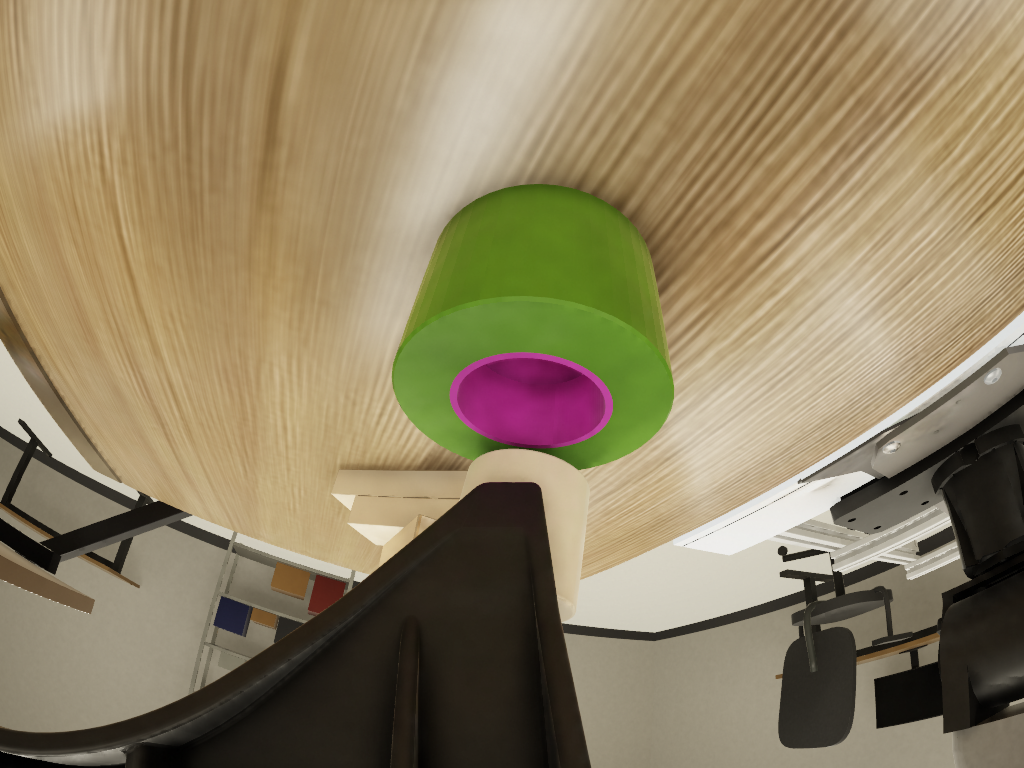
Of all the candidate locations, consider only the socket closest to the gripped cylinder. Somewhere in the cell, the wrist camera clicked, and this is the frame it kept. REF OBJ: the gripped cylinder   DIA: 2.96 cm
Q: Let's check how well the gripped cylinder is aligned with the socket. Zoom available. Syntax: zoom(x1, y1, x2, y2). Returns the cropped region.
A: zoom(400, 240, 710, 550)
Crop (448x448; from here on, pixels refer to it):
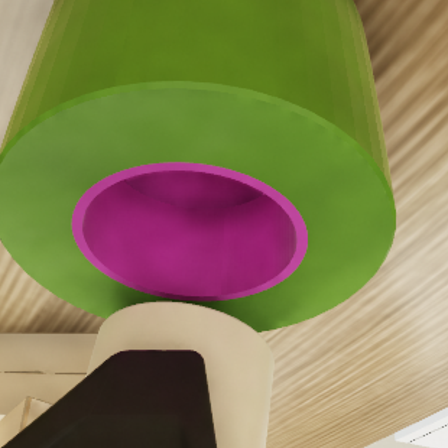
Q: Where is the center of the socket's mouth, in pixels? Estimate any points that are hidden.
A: (189,241)
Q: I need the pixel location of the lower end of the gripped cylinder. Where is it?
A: (185,353)
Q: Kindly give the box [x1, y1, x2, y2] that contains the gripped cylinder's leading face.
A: [98, 299, 274, 397]
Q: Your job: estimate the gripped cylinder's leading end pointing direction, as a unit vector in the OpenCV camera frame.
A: [0.18, -0.70, 0.69]
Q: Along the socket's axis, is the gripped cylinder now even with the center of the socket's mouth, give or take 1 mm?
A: No
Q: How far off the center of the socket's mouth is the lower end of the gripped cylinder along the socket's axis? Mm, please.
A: 8 mm
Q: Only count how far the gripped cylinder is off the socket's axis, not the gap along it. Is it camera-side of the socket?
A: No.
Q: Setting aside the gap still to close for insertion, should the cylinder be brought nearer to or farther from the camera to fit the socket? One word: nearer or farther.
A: nearer
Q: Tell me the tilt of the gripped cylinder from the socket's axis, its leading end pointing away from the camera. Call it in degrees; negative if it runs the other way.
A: 6
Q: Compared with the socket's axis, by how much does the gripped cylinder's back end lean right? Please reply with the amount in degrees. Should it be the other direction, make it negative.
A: -5
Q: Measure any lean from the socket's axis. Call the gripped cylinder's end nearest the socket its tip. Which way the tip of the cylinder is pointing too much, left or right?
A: It points too much to the right.
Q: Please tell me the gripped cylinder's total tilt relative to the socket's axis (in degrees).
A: 8°
